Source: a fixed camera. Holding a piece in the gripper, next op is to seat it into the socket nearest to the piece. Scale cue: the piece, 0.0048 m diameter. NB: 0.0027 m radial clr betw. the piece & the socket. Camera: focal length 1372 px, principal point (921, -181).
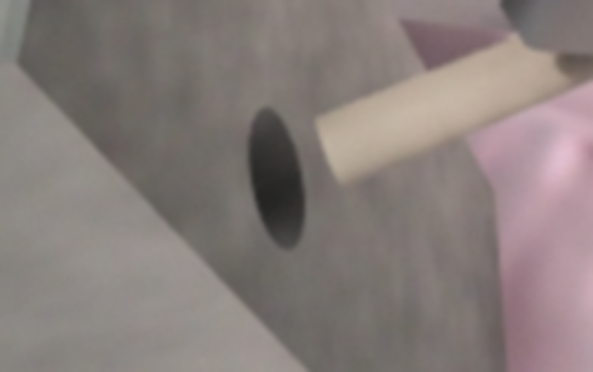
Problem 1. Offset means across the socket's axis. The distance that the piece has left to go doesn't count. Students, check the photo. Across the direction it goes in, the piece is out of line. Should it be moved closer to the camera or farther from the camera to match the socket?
Farther
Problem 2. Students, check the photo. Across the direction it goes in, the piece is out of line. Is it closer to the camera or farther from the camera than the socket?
Closer
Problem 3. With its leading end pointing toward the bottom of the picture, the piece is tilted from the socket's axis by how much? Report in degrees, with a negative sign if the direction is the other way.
9
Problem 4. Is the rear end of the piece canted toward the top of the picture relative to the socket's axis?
yes
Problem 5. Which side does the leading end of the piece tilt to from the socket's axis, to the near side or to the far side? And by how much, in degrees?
near side, 11°
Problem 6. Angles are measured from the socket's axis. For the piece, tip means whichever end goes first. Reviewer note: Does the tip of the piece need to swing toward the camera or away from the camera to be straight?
The tip needs to swing 11° away from the camera.
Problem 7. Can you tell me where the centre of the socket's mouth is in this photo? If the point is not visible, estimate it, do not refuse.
(277, 178)
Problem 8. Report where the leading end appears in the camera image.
(329, 153)
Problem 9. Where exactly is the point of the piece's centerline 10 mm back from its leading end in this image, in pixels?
(485, 87)
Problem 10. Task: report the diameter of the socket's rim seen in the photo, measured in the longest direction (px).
144 px
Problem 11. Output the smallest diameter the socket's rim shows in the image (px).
51 px
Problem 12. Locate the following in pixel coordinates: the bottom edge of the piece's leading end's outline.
(343, 189)
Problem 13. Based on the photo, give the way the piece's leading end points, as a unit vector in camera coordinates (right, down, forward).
[-0.87, 0.35, -0.35]
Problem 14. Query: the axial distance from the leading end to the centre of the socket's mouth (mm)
7.5 mm
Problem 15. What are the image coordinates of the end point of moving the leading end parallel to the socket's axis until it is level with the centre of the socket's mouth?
(205, 185)
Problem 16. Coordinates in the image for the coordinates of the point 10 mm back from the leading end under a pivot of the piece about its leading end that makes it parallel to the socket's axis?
(490, 111)
